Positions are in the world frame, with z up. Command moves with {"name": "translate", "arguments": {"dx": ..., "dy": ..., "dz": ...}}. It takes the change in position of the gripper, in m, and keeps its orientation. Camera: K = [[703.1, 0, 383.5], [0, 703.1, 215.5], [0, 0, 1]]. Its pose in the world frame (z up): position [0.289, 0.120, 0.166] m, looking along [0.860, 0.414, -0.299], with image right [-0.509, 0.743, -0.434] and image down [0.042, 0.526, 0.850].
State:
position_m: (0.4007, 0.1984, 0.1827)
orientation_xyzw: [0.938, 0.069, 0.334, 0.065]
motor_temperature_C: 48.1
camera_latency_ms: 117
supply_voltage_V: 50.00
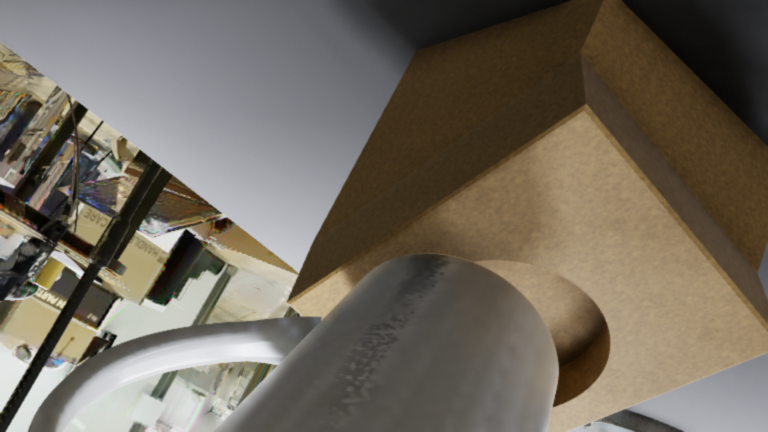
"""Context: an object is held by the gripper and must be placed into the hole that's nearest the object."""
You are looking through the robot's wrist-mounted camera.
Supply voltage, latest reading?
50.00 V
